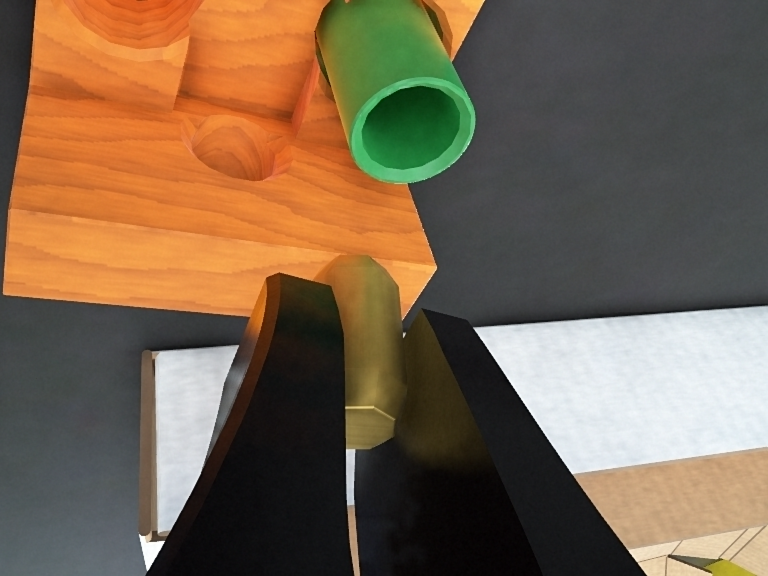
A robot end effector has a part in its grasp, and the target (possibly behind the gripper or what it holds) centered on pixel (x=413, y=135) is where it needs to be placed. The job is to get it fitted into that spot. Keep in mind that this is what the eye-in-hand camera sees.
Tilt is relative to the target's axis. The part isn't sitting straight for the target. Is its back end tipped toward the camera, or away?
Toward
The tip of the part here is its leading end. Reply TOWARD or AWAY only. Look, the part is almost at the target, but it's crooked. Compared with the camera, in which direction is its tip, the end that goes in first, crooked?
AWAY
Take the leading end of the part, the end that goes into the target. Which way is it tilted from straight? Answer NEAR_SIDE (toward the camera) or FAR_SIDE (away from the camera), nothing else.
FAR_SIDE
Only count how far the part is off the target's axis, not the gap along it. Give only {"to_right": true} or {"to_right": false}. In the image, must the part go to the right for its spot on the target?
{"to_right": true}
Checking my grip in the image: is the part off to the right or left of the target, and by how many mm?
Left, 13.3 mm
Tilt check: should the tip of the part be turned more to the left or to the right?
left
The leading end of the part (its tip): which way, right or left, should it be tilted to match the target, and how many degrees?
Left, 8°
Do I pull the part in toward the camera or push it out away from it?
Pull it in toward the camera, 4.0 mm.
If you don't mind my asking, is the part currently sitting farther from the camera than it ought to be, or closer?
farther
